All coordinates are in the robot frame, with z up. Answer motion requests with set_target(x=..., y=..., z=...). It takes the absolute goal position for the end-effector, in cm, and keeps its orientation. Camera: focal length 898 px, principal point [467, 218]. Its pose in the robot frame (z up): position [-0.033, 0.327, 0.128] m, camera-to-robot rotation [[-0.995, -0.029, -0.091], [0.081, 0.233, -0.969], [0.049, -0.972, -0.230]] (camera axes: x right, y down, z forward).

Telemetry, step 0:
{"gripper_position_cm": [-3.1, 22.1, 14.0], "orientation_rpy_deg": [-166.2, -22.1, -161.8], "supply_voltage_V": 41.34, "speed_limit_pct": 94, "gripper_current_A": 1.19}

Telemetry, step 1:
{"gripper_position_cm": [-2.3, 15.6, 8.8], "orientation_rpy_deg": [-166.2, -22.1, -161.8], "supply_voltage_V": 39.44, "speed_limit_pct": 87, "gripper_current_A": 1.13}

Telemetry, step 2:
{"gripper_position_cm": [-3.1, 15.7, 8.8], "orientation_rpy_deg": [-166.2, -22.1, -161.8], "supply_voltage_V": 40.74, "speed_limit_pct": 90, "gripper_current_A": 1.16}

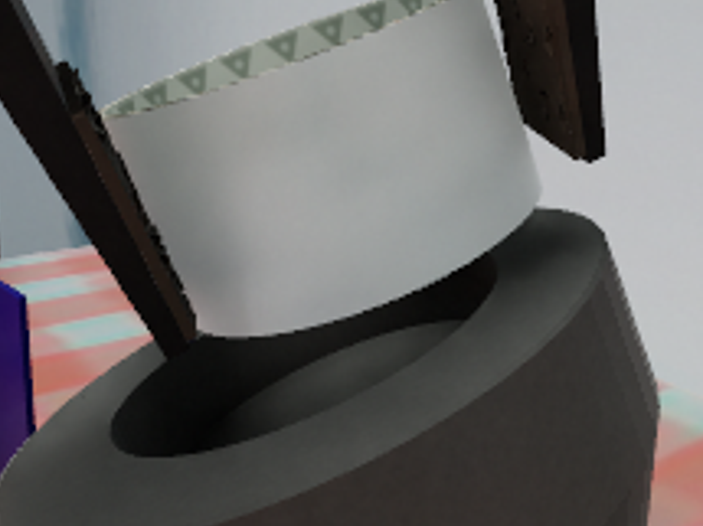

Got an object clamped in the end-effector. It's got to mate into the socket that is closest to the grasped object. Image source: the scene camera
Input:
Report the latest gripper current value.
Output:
1.16 A
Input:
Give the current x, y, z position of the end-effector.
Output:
[-3.1, 15.7, 8.8]
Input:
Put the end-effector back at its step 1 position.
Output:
set_target(x=-2.3, y=15.6, z=8.8)
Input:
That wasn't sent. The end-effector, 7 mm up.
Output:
set_target(x=-3.1, y=15.7, z=9.5)
